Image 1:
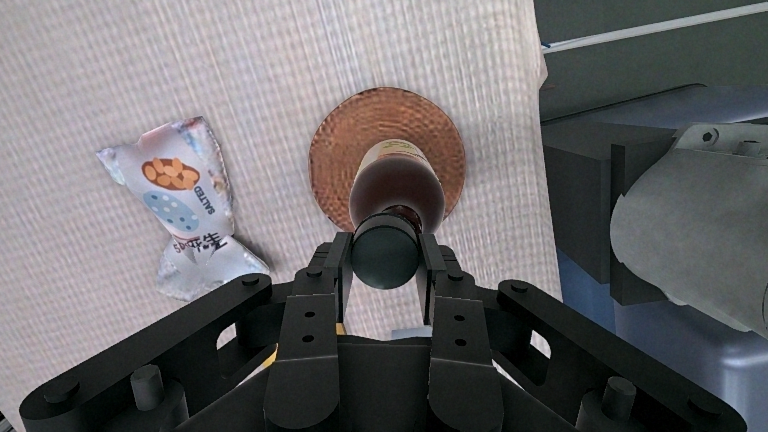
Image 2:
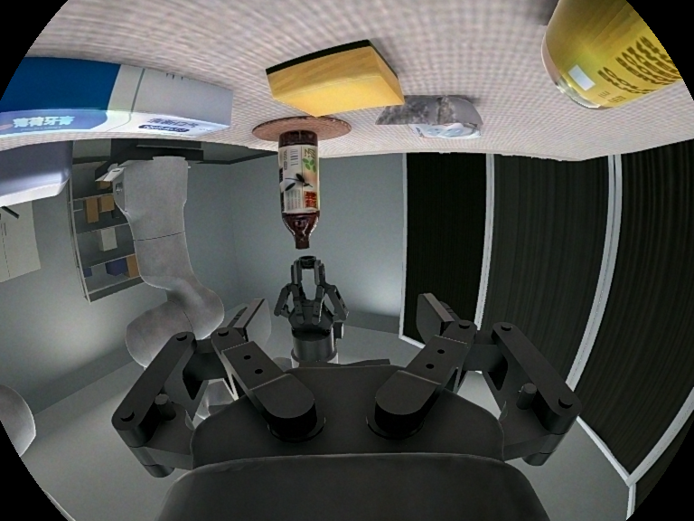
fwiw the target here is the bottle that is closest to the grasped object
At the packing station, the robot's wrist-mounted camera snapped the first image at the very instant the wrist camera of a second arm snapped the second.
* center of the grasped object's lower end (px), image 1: [385, 243]
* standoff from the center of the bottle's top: 16.7 mm
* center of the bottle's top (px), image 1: [398, 235]
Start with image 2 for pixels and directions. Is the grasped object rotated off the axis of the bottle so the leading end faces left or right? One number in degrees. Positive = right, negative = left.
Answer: 0
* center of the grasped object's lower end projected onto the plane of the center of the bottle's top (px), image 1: [385, 230]
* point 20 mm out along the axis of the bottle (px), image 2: [303, 259]
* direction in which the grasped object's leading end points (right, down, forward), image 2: [-0.03, -0.97, -0.24]
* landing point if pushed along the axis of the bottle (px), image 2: [306, 247]
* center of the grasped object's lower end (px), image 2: [307, 257]
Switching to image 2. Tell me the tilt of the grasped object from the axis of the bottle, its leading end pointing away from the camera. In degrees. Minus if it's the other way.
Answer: 1
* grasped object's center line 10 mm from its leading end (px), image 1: [385, 252]
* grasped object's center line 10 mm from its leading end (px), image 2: [307, 263]
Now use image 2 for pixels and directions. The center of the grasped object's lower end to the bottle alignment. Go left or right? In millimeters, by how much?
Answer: 7.0 mm left
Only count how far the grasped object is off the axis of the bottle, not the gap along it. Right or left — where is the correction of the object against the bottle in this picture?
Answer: Left
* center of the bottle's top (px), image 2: [302, 247]
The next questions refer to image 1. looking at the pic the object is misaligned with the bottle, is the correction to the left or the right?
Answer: to the right
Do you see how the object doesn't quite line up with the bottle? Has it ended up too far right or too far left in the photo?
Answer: It's ended up too far left.
